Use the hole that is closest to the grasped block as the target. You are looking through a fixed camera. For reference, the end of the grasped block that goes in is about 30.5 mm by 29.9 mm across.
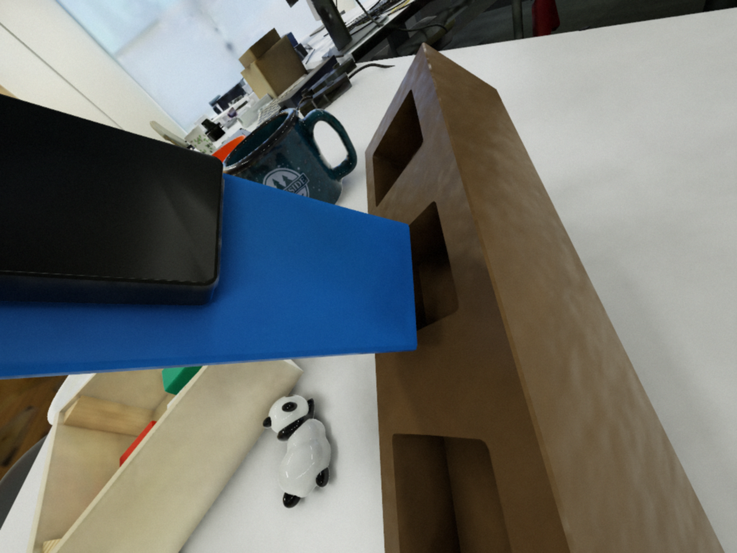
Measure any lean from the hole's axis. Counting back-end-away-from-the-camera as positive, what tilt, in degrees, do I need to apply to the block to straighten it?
9 degrees
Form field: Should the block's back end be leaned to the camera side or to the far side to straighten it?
The back end should be leaned 9° to the far side.
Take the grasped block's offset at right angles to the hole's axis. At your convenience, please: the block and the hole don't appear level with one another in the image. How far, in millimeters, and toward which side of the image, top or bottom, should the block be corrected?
Toward the top, 6.2 mm
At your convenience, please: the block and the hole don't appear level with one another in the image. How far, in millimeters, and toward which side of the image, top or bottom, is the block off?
Toward the bottom, 6.2 mm
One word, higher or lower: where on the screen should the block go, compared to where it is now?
higher
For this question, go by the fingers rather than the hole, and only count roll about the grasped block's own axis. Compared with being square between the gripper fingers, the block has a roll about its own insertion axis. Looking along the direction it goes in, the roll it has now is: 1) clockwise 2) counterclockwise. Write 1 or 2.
1
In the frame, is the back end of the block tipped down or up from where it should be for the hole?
down
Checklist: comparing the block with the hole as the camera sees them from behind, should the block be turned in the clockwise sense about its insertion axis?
No
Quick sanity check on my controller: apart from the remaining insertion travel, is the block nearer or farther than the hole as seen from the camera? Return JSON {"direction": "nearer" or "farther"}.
{"direction": "nearer"}
